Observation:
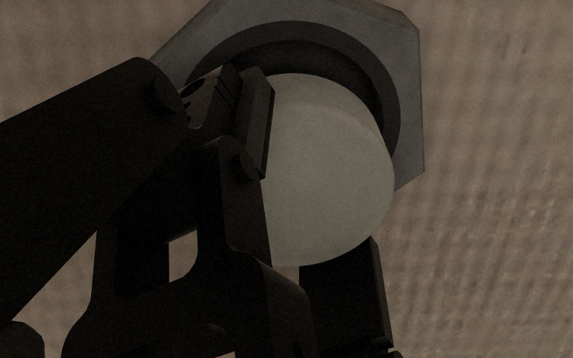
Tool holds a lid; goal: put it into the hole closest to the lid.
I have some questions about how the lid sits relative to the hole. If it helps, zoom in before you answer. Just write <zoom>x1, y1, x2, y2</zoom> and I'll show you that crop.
<zoom>130, 0, 480, 350</zoom>
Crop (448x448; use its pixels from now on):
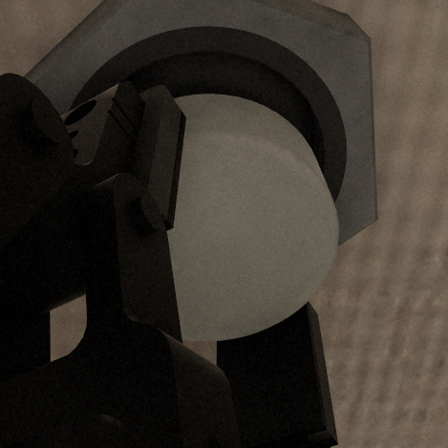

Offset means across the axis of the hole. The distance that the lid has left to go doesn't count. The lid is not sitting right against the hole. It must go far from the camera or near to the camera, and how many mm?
Near to the camera, by 5.0 mm.

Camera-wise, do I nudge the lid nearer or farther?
nearer

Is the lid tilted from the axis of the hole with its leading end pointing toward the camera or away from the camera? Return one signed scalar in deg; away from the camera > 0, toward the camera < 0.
-1

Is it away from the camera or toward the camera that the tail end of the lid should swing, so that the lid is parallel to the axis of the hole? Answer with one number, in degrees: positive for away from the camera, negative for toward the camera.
-1
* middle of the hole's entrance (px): (204,170)
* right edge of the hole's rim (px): (325,153)
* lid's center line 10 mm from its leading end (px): (209,226)
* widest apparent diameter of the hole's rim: 244 px
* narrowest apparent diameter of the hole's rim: 216 px
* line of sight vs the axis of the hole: 28°
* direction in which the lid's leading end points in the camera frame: [-0.05, -0.57, 0.82]
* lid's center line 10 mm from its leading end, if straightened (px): (209,225)
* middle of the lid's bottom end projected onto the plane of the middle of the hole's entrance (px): (204,190)
